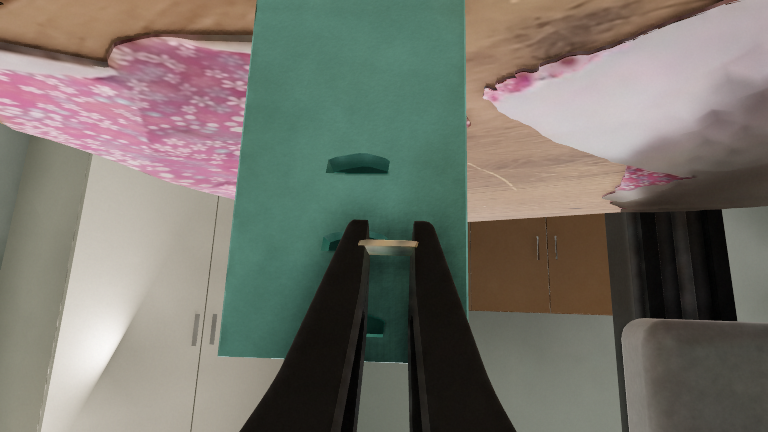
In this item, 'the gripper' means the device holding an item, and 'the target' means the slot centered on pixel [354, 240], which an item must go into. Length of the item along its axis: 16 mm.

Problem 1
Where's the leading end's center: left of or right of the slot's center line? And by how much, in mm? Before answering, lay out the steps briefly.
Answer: Leading end at (388,252), slot at (354,240)
Gap along the axis ≈ 9.9 mm
Pushed straight in, it lands at (389,258)
Its miss has a component of 34.9 px right
Scale that way ≈ 4.5 px/mm
Offset = 34.9 / 4.5 = 7.8 mm
So: right, 7.8 mm
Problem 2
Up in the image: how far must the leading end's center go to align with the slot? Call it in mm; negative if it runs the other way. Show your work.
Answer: Leading end at (388,252), slot at (354,240)
Gap along the axis ≈ 9.9 mm
Pushed straight in, it lands at (389,258)
Its miss has a component of 18.0 px down in the image
Scale that way ≈ 4.47 px/mm
Offset = 18.0 / 4.47 = 4.0 mm
So: 4.0
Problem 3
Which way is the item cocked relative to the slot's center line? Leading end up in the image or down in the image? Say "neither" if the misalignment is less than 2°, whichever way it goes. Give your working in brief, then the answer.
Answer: Leading end at (388,252)
10 mm back along its center line: (388,246)
If it were straight, that would be at (387,245)
The difference has a component of 1.2 px down in the image
At about 5.69 px/mm, that's 1.2 / 5.69 = 0.2 mm
Its rear end leans asin(0.2 / 10) = 1° that way, so its leading end points up in the image
So: neither
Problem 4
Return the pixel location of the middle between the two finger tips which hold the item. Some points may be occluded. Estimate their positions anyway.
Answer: (390,235)
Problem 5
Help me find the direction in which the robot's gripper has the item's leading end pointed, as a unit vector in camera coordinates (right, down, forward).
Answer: [0.02, 0.19, 0.98]
